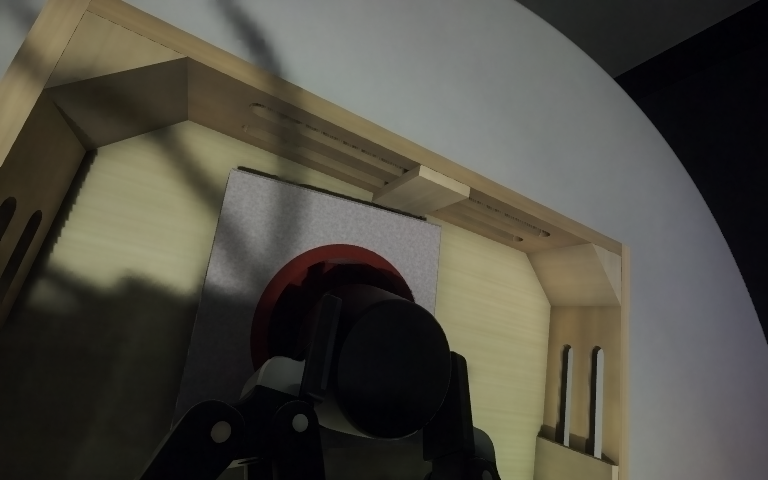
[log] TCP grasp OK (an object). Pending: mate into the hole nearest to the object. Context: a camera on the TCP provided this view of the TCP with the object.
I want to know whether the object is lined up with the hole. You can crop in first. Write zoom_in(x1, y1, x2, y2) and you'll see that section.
zoom_in(180, 80, 580, 480)
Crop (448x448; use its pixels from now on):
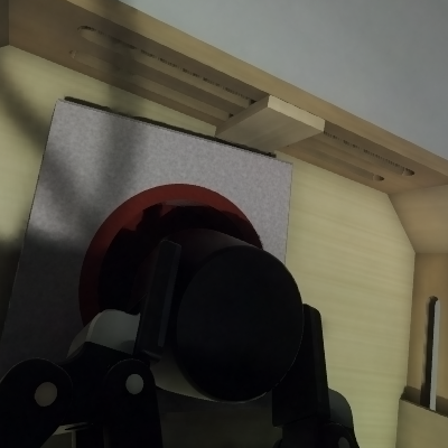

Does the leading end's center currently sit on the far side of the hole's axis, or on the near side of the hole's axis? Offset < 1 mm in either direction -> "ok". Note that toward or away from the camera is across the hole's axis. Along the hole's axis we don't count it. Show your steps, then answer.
Leading end at [198, 307], hole at [184, 282]
Gap along the axis ≈ 1.8 mm
Pushed straight in, it lands at [196, 306]
Its miss has a component of 17.5 px to the far side
Scale that way ≈ 2.31 px/mm
Offset = 17.5 / 2.31 = 7.6 mm
=> far side

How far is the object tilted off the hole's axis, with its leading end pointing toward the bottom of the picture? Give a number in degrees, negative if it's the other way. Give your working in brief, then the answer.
Leading end at [198, 307]
30 mm back along its center line: [233, 318]
If it were straight, that would be at [234, 318]
The difference has a component of 0.6 px toward the bottom of the picture
At about 3.19 px/mm, that's 0.6 / 3.19 = 0.2 mm
Its tail end leans asin(0.2 / 30) = 0° that way
=> 0
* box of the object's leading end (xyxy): [118, 228, 264, 391]
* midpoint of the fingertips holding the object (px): [232, 278]
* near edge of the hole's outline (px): [102, 261]
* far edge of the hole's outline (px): [253, 300]
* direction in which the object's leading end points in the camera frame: [-0.45, 0.15, 0.88]
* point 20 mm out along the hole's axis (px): [205, 286]
